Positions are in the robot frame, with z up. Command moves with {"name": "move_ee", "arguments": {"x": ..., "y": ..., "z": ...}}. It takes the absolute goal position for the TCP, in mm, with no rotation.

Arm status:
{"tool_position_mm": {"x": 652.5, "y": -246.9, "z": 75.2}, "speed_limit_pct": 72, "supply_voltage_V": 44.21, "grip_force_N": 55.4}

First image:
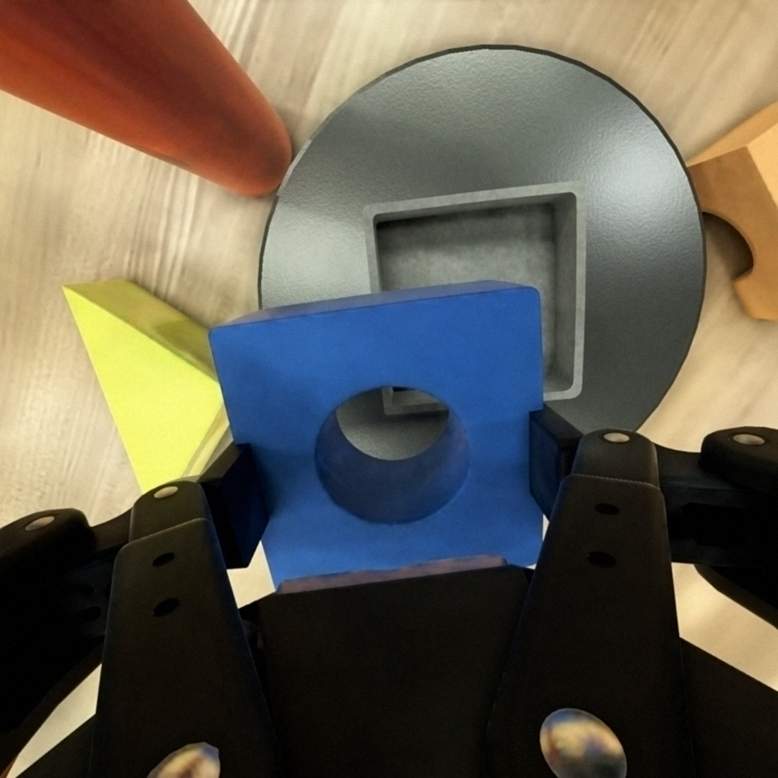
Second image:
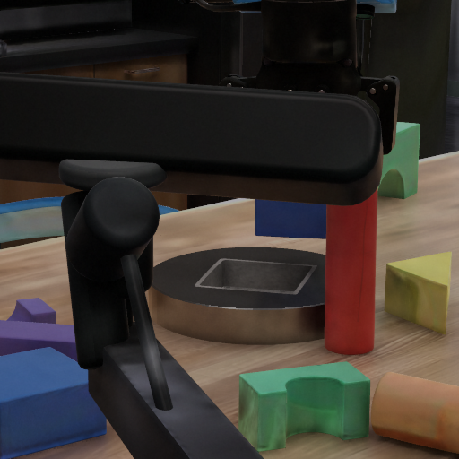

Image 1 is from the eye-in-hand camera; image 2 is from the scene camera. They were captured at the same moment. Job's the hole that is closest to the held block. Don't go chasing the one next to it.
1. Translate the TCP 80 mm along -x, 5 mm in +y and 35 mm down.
{"name": "move_ee", "arguments": {"x": 572.5, "y": -241.9, "z": 40.2}}
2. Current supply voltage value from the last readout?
44.21 V
